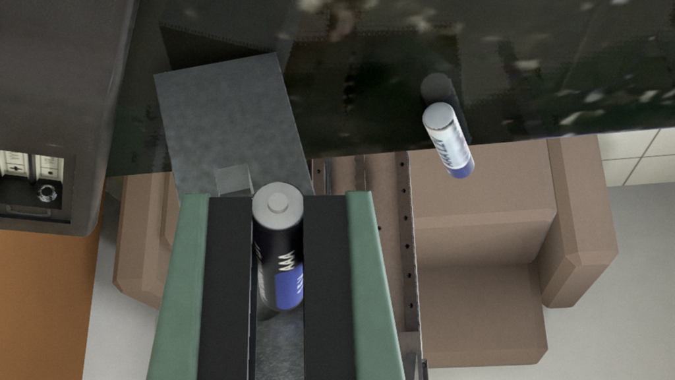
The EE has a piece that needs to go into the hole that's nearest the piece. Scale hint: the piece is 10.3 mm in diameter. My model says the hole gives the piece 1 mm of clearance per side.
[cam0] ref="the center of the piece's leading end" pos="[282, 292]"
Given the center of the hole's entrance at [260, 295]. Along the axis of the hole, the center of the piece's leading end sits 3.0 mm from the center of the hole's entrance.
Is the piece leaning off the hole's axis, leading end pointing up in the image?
No

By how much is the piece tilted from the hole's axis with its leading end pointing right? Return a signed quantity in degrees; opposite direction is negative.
1

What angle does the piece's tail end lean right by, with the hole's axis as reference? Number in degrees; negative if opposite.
-1

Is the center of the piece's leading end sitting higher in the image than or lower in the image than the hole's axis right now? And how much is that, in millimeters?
Higher, 0.2 mm
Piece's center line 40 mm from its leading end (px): [278, 213]
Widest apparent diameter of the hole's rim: 52 px
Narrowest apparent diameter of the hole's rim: 50 px
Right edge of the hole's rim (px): [286, 295]
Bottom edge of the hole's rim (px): [258, 321]
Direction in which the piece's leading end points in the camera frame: [-0.06, 0.49, 0.87]
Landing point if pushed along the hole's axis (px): [282, 294]
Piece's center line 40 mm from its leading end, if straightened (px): [282, 241]
